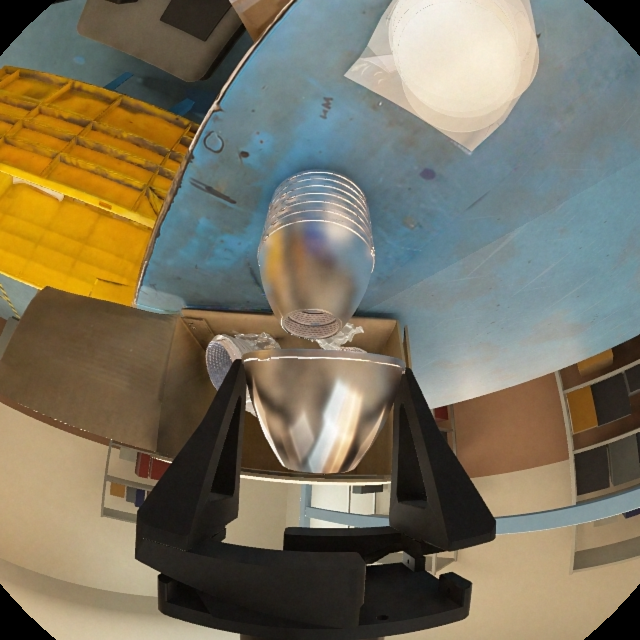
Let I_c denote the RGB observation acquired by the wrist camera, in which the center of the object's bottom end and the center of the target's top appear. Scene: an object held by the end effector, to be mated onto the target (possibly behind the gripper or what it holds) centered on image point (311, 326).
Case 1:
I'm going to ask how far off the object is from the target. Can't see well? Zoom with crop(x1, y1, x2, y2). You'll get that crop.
crop(150, 230, 430, 510)
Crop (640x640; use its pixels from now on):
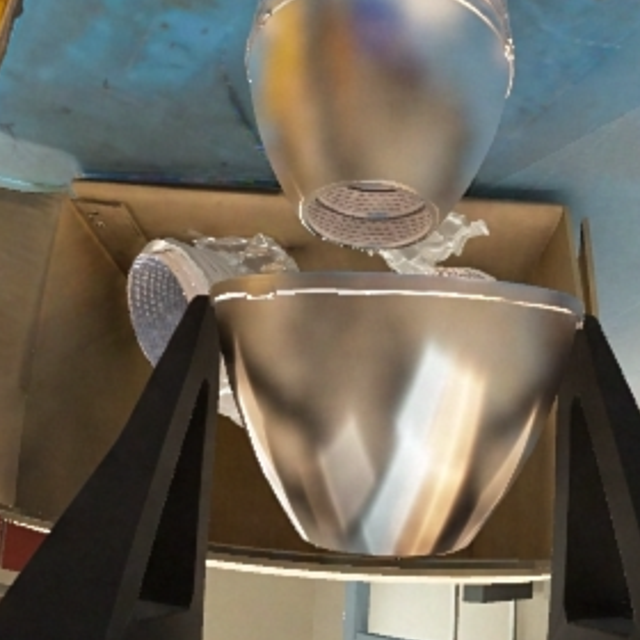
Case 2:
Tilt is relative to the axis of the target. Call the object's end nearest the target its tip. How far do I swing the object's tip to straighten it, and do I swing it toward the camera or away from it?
14°, away from the camera
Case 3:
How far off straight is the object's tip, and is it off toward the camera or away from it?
14°, toward the camera
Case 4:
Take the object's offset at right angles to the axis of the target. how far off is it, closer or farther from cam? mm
closer, 12.2 mm
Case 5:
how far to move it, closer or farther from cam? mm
farther, 12.2 mm
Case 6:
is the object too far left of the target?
no
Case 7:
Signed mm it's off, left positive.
-6.6 mm
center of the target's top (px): [369, 219]
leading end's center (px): [396, 306]
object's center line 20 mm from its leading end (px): [391, 410]
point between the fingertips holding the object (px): [395, 317]
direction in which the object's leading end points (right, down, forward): [0.05, -0.96, 0.28]
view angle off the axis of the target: 61 deg
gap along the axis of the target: 25.7 mm
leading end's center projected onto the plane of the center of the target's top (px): [400, 192]
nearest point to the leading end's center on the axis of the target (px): [362, 326]
